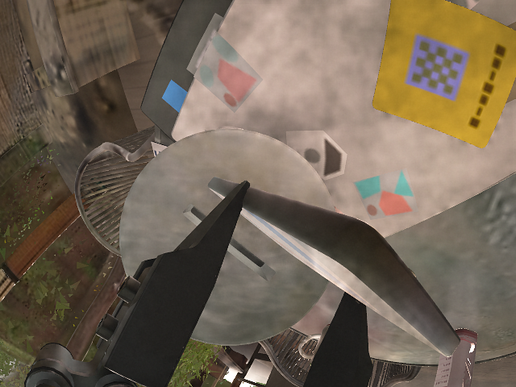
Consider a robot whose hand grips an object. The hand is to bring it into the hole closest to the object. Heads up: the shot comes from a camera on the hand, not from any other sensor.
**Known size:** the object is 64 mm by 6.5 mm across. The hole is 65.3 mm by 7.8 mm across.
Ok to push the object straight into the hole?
No. Tilt the object's rear end 13 deg left and 8 deg up in the image, pivoting on its leading end. Move the object 13.5 mm left and 15.9 mm down in the image. Then guide it straight in.
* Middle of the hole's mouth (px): (229, 244)
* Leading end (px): (255, 218)
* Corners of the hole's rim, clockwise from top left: (190, 203), (276, 272), (268, 281), (181, 213)
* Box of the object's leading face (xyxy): [206, 176, 296, 253]
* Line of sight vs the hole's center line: 9 deg
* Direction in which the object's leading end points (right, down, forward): [-0.34, -0.11, 0.93]

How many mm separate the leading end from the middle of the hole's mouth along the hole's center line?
Unclear from nearly end-on: about 7 to 24 mm. A look from the side would settle it.
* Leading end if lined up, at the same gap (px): (230, 247)
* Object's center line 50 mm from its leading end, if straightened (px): (270, 226)
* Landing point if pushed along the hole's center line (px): (252, 216)
